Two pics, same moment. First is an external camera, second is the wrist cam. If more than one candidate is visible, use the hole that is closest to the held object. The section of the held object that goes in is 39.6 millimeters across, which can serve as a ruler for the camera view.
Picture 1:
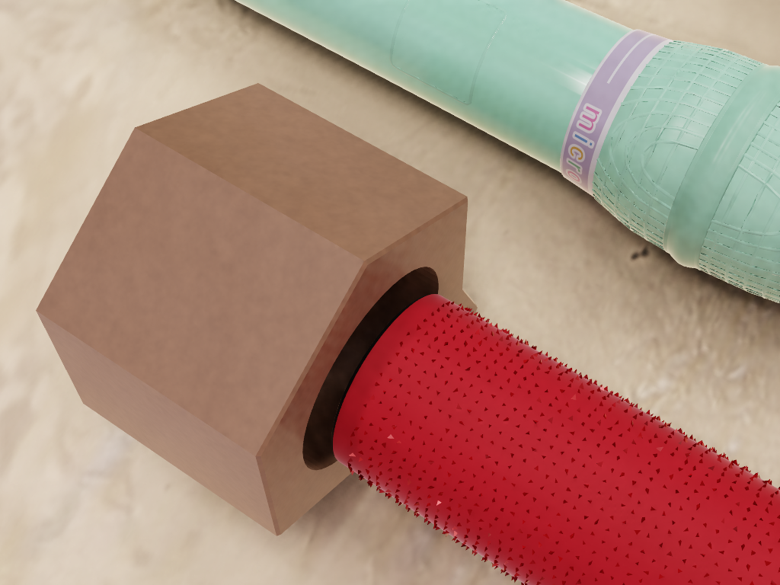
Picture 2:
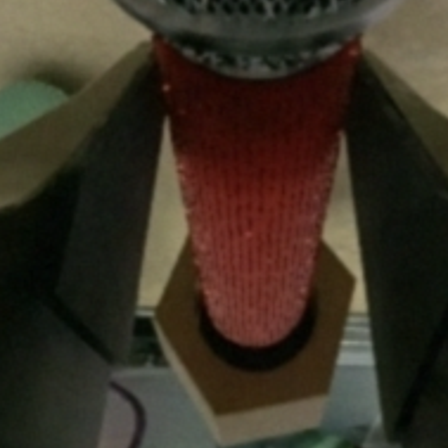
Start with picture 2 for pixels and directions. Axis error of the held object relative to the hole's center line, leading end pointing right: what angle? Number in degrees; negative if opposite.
-0.2

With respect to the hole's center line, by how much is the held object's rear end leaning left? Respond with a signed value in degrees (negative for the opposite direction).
-0.2

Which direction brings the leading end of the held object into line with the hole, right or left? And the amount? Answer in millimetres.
right, 0.4 mm

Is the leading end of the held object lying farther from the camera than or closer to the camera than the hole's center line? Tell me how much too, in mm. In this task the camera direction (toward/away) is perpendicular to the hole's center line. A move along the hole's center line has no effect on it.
farther, 3.0 mm

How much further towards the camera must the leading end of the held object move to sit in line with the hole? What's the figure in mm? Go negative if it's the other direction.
3.0

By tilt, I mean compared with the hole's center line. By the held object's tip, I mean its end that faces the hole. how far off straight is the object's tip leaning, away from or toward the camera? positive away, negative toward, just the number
+2.8°

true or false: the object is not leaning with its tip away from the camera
false
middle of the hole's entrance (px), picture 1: [373, 369]
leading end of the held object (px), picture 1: [388, 377]
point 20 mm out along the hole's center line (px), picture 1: [460, 422]
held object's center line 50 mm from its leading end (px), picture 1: [611, 514]
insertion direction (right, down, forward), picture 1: [-0.82, -0.48, 0.31]
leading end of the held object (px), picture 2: [255, 285]
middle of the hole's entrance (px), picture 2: [256, 297]
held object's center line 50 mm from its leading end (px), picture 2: [255, 240]
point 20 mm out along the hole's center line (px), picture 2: [256, 278]
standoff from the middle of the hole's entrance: 2.4 mm
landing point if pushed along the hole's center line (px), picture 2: [255, 288]
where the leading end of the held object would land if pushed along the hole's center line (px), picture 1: [378, 370]

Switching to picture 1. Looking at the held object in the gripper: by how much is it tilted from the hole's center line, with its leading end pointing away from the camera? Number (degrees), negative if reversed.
2.8
